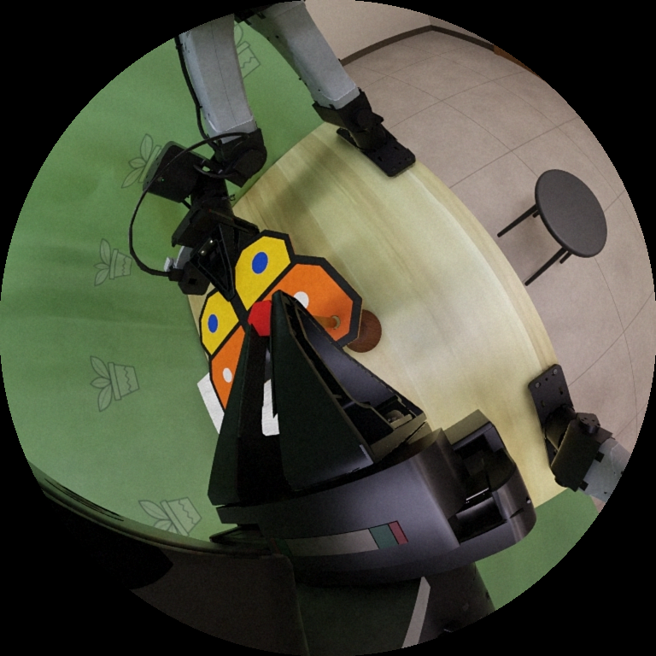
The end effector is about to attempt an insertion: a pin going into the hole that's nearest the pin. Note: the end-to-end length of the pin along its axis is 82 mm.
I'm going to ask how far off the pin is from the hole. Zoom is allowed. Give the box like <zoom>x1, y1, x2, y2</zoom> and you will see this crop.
<zoom>270, 280, 370, 380</zoom>
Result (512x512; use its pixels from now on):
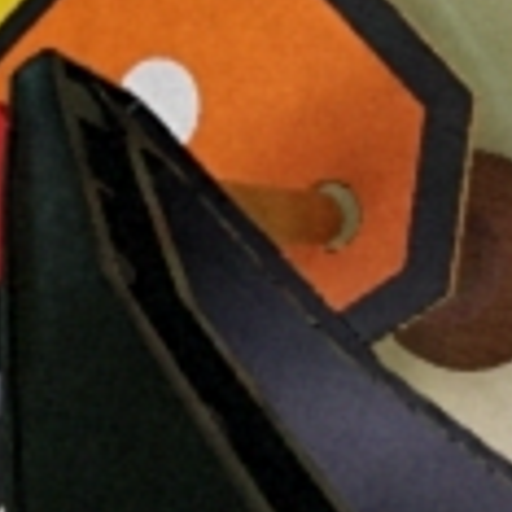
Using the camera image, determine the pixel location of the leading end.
(322, 219)
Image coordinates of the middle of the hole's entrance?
(328, 215)
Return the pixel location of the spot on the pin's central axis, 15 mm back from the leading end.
(280, 216)
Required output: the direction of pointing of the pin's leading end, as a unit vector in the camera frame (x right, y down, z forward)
[0.39, 0.00, 0.92]
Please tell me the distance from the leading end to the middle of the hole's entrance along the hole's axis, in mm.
0.7 mm
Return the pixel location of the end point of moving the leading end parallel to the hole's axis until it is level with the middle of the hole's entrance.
(324, 219)
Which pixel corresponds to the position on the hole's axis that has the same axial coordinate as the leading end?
(326, 215)
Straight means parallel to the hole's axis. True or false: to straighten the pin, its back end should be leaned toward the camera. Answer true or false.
false
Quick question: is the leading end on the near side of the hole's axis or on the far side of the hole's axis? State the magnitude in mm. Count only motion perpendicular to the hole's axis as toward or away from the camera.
far side, 0.7 mm
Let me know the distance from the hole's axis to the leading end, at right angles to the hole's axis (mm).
0.9 mm
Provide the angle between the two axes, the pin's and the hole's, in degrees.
4.1°
